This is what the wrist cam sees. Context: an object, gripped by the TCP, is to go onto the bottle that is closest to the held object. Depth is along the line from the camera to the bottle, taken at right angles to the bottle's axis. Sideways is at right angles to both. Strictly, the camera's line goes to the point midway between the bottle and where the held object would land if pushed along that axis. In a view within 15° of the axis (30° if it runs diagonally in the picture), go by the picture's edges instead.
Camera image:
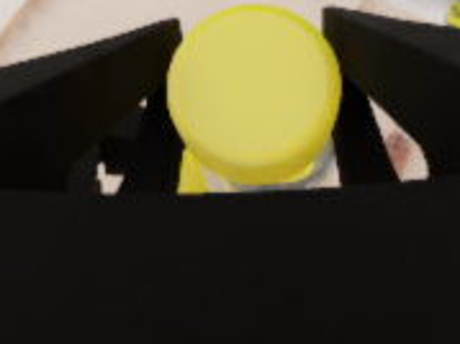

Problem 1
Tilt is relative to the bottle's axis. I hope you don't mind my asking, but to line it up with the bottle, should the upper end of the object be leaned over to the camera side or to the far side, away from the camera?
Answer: Far side
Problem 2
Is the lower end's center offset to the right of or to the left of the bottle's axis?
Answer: left
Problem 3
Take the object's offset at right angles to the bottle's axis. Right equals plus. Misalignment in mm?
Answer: -6.2 mm
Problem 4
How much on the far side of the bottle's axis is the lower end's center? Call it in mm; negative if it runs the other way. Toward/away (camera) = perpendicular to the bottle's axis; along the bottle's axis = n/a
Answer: 1.1
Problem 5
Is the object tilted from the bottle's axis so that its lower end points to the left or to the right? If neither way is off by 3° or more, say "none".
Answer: right
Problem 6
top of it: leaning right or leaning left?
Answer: left
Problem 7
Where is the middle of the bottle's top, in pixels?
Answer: (280, 131)
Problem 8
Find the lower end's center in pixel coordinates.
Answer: (256, 108)
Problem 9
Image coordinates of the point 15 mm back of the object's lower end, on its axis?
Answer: (253, 85)
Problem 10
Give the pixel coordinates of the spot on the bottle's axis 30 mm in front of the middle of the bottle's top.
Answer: (310, 63)
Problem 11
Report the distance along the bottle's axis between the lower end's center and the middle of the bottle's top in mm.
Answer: 4.4 mm
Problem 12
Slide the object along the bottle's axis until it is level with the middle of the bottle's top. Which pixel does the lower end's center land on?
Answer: (254, 116)
